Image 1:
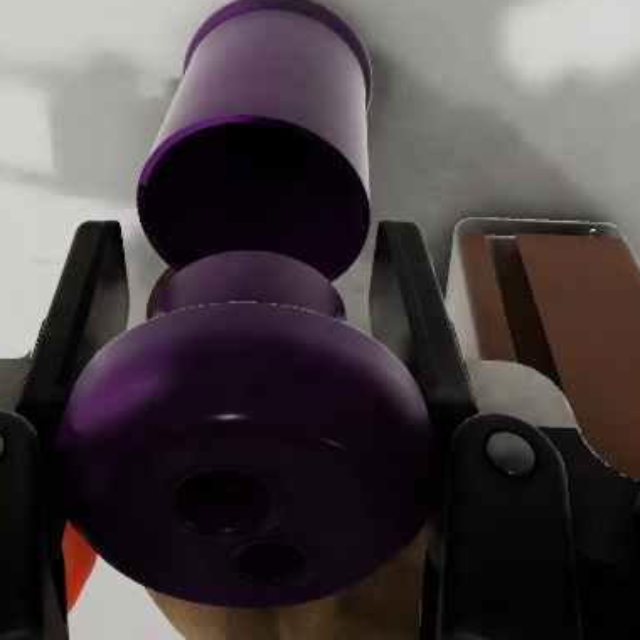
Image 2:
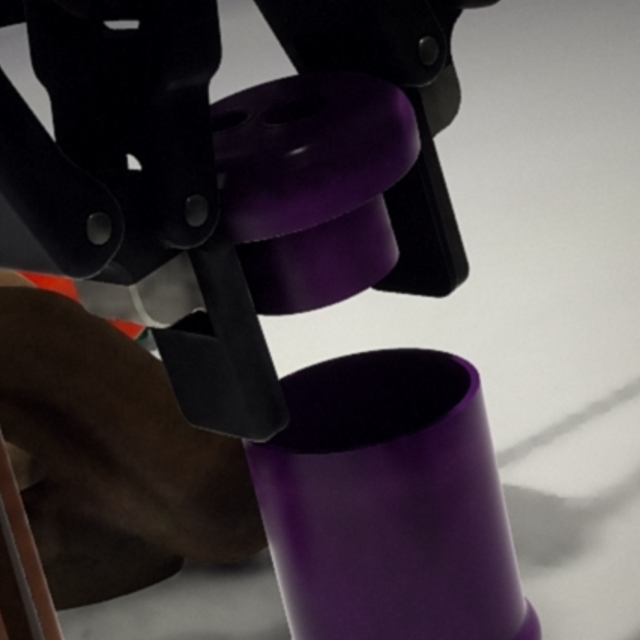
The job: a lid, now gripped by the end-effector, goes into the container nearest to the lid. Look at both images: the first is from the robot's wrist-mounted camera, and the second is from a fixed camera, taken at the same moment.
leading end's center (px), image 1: (249, 324)
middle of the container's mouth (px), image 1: (251, 215)
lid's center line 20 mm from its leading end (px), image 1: (246, 447)
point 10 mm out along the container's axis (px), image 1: (244, 253)
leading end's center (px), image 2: (314, 273)
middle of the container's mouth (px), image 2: (357, 398)
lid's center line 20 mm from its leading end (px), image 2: (282, 169)
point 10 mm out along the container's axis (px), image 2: (345, 346)
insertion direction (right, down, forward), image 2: [0.27, 0.90, 0.34]
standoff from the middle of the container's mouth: 25.0 mm
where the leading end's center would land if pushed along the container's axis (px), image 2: (344, 404)
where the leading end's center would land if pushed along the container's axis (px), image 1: (266, 218)

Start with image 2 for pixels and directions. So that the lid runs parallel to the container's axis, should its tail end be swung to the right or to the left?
right

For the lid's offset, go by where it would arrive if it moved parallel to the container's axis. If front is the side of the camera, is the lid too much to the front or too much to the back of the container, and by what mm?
Too much to the front, 1.6 mm.

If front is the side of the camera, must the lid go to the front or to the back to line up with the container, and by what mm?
To the back, 1.6 mm.

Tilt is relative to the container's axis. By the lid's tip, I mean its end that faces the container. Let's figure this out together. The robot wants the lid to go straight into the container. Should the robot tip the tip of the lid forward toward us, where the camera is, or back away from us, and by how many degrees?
Forward toward us, 4 degrees.

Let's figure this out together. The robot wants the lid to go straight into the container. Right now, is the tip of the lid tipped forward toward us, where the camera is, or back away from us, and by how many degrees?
Back away from us, 4 degrees.
